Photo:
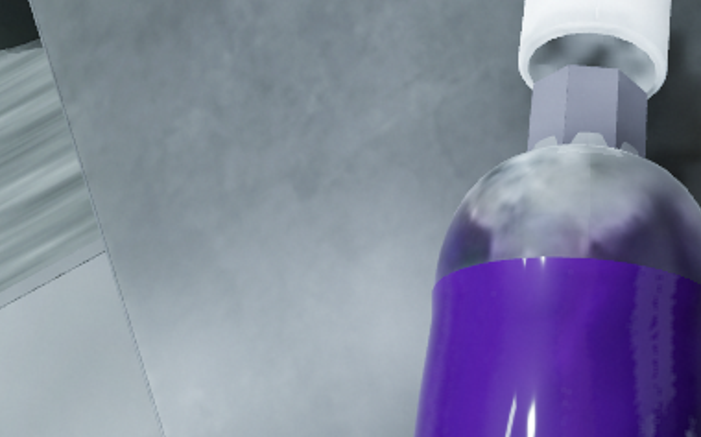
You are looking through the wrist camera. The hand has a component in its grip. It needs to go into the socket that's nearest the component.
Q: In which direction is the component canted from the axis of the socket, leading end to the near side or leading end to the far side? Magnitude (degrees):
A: 4 degrees to the far side
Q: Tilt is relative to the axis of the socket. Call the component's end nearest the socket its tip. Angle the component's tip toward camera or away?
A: toward
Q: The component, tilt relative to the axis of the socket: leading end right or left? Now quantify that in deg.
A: 2 degrees left
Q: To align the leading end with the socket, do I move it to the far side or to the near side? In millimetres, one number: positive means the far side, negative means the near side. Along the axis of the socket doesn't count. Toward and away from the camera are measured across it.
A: -2.8
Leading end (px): (588, 102)
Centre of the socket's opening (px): (591, 73)
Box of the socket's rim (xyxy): [527, 32, 655, 107]
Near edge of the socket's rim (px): (595, 32)
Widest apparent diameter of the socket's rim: 128 px
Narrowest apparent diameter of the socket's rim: 74 px
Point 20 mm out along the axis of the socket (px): (583, 175)
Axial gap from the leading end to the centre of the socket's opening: 4.1 mm
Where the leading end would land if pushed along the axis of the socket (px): (589, 82)
